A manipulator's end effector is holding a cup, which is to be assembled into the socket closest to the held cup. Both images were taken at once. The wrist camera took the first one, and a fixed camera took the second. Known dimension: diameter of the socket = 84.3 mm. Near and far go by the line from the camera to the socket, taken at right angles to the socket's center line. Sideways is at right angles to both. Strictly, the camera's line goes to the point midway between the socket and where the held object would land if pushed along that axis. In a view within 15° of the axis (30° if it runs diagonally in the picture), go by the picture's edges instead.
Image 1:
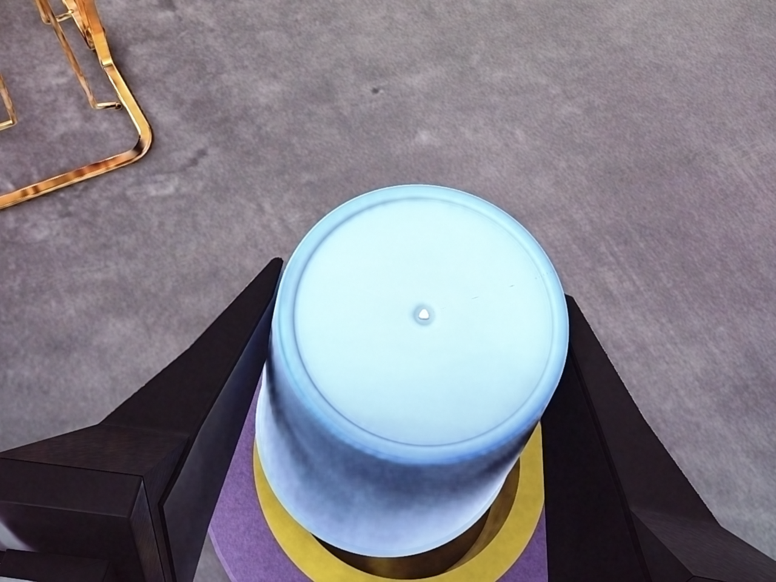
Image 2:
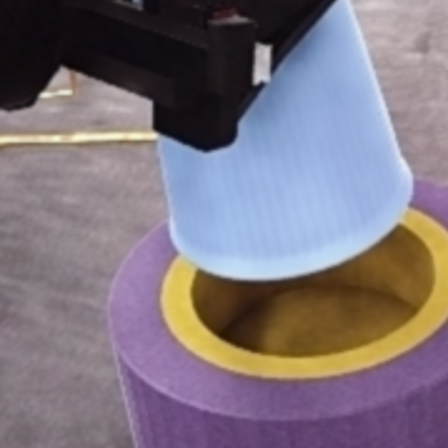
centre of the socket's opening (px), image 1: (403, 451)
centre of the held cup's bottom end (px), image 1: (386, 419)
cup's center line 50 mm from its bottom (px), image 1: (399, 383)
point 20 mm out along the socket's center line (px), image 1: (413, 438)
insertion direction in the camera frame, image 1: [-0.14, 0.42, 0.90]
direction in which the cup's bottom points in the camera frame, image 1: [-0.07, 0.35, 0.93]
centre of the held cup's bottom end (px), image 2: (291, 203)
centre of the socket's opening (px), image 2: (313, 277)
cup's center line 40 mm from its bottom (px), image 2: (266, 104)
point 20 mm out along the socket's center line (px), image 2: (307, 230)
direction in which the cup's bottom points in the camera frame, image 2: [0.16, 0.82, 0.55]
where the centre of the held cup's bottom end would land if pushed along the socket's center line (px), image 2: (299, 263)
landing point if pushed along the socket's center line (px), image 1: (377, 438)
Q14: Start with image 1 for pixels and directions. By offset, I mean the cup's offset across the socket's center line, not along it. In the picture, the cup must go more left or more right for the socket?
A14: More right
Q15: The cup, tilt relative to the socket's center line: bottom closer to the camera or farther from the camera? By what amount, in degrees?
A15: farther, 6 degrees
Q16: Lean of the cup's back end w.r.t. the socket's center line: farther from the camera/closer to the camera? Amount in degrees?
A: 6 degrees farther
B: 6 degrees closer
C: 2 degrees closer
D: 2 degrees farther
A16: B
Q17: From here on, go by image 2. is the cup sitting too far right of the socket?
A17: no
